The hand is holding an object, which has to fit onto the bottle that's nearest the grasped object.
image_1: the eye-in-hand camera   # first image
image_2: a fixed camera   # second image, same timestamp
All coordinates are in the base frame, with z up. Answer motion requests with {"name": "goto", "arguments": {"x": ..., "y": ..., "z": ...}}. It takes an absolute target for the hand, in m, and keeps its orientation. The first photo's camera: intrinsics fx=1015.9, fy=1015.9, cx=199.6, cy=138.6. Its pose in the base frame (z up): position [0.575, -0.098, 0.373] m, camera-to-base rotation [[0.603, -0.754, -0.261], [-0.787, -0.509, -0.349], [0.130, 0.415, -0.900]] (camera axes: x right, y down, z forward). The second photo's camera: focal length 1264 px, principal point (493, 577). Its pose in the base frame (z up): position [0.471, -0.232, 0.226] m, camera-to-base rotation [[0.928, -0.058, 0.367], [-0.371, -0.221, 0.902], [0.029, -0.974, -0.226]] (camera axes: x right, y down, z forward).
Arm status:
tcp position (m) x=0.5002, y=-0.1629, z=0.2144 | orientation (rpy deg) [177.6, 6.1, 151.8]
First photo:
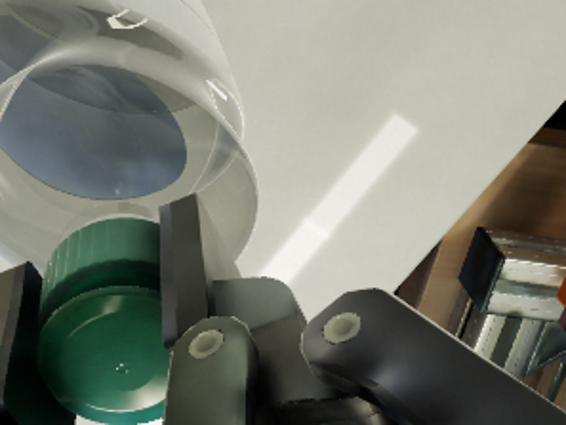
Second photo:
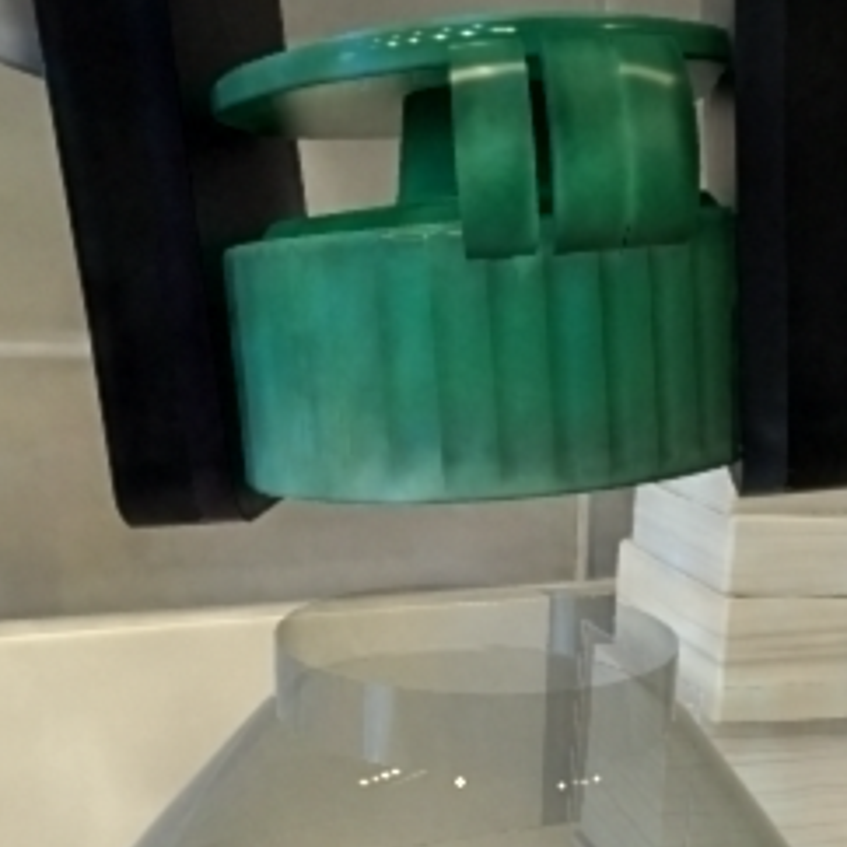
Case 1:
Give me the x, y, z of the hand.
x=0.5002, y=-0.1629, z=0.2144
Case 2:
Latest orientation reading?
[177.6, 6.1, 151.8]
